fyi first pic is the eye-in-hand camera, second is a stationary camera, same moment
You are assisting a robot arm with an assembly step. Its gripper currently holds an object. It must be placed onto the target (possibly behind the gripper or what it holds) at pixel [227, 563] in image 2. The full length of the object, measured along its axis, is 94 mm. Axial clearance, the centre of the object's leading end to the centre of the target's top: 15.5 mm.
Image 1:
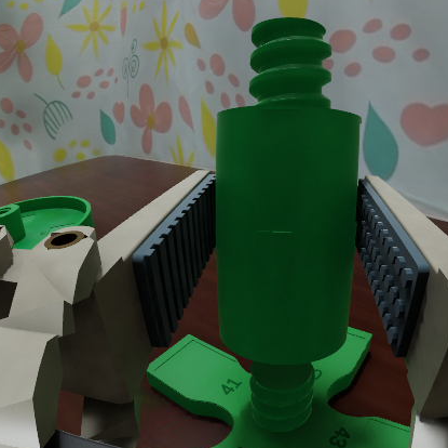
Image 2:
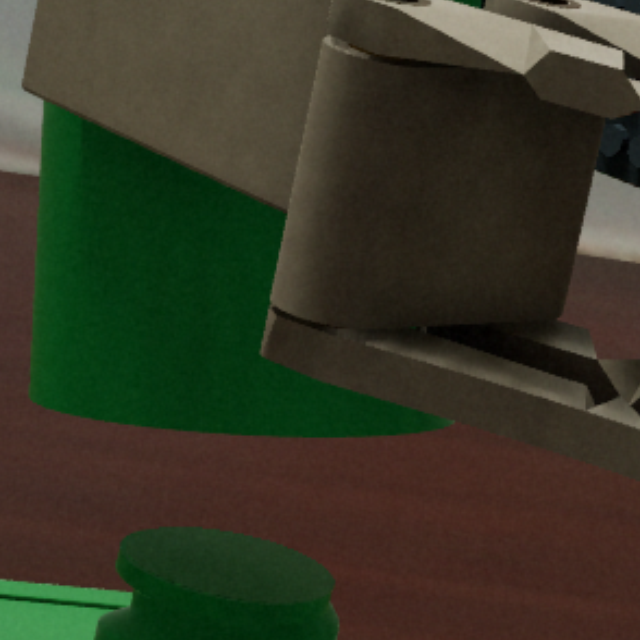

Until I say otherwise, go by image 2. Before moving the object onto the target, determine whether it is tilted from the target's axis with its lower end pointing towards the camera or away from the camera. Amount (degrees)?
Towards, 8°
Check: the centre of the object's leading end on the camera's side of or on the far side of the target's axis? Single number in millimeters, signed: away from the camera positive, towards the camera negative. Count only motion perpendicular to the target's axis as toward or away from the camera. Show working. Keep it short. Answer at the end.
Image 2: lower end at (242, 406), target at (227, 563)
Image 1: lower end at (283, 329), target at (281, 367)
Let g be the gap along the axis, d the offset away from image 2's camera, and s the offset to the right in image 2
s ≈ -1.5 mm
In image 2 it looks 15.4 mm out along the axis: 0.95 g + 0.3 d = 15.4
In image 1 it looks 0.6 mm across the axis (right is positive): 0.75 d + 0.66 s = 0.6
Solving: g = 15.5 mm, d = 2.1 mm
Final answer: 2.1
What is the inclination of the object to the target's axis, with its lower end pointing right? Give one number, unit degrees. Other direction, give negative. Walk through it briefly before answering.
Lower end at (242, 406)
10 mm back along its center line: (248, 305)
If it were straight, that would be at (261, 309)
The difference has a component of 14.2 px left
At about 10.23 px/mm, that's 14.2 / 10.23 = 1.4 mm
Its tail end leans asin(1.4 / 10) = 8° that way, so its lower end points right
Final answer: 8
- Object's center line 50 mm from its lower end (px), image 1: (287, 174)
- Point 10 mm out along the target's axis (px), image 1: (281, 346)
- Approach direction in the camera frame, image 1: [-0.02, 0.91, 0.41]
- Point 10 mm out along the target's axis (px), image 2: (245, 468)
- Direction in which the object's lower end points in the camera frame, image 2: [-0.06, 0.99, 0.12]
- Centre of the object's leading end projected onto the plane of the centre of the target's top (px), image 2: (213, 554)
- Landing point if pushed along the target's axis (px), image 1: (282, 362)
